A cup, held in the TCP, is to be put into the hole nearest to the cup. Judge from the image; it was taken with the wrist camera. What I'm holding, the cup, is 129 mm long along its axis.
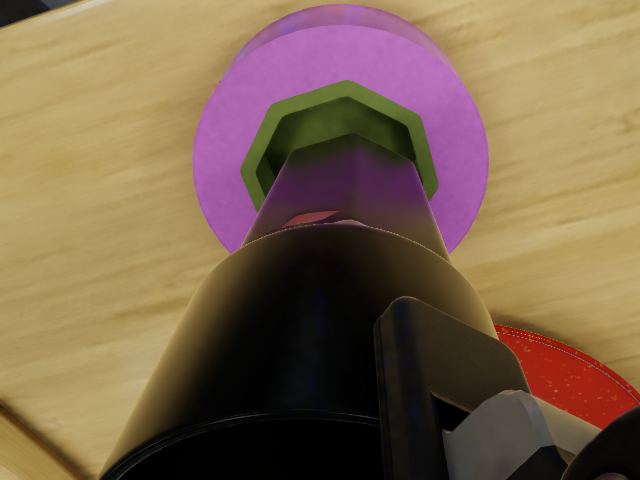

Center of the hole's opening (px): [339, 178]
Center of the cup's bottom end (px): [346, 209]
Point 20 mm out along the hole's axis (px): [339, 204]
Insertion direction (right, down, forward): [0.03, -0.50, 0.87]
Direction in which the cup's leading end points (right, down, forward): [0.07, -0.49, 0.87]
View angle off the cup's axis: 27°
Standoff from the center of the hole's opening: 15.7 mm
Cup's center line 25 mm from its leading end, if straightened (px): [347, 247]
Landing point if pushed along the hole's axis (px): [346, 188]

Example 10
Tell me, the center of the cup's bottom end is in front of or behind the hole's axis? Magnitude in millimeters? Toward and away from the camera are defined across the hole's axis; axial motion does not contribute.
3.9 mm behind

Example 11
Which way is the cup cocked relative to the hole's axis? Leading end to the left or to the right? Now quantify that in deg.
2° right

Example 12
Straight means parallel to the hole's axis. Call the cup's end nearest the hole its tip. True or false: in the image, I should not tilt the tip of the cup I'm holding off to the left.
False
